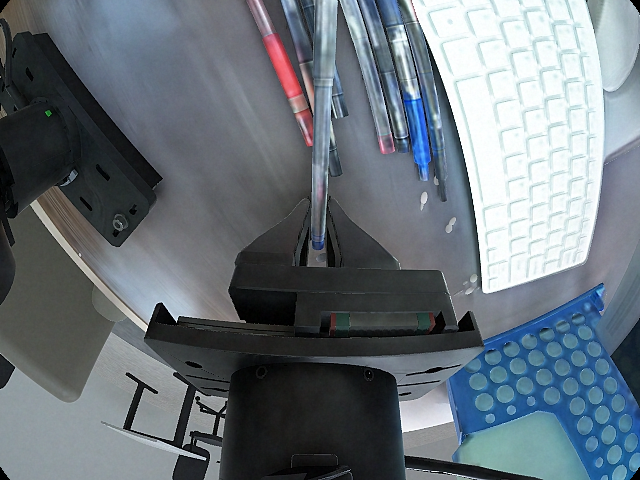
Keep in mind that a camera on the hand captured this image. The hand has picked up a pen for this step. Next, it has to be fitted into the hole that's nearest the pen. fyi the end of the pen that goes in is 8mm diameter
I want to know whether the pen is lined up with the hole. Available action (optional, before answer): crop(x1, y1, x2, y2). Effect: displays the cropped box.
crop(270, 200, 370, 300)
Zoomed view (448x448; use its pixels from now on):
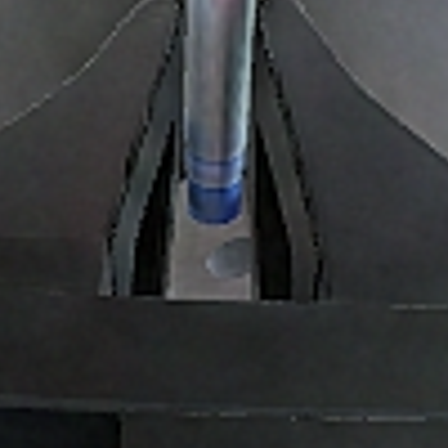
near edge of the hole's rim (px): (245, 276)
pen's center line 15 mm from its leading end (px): (216, 123)
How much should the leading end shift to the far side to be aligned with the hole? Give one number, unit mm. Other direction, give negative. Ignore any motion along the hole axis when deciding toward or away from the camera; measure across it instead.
2.5
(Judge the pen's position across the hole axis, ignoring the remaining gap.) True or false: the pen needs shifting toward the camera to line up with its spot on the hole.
False
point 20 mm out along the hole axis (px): (197, 151)
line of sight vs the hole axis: 52 degrees
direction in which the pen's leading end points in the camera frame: [-0.03, 0.79, 0.61]
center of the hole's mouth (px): (237, 257)
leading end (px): (213, 210)
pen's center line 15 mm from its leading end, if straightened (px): (181, 125)
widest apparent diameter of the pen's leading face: 53 px
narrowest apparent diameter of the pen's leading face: 34 px
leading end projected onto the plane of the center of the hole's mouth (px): (236, 269)
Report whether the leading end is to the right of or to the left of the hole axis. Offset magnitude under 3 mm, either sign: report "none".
none
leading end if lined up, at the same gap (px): (215, 198)
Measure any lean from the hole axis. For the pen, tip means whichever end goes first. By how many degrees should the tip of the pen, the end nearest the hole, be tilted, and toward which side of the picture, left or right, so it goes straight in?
18° to the right
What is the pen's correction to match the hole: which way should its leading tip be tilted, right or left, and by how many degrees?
Right, 18 degrees
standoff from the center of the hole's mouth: 11.4 mm
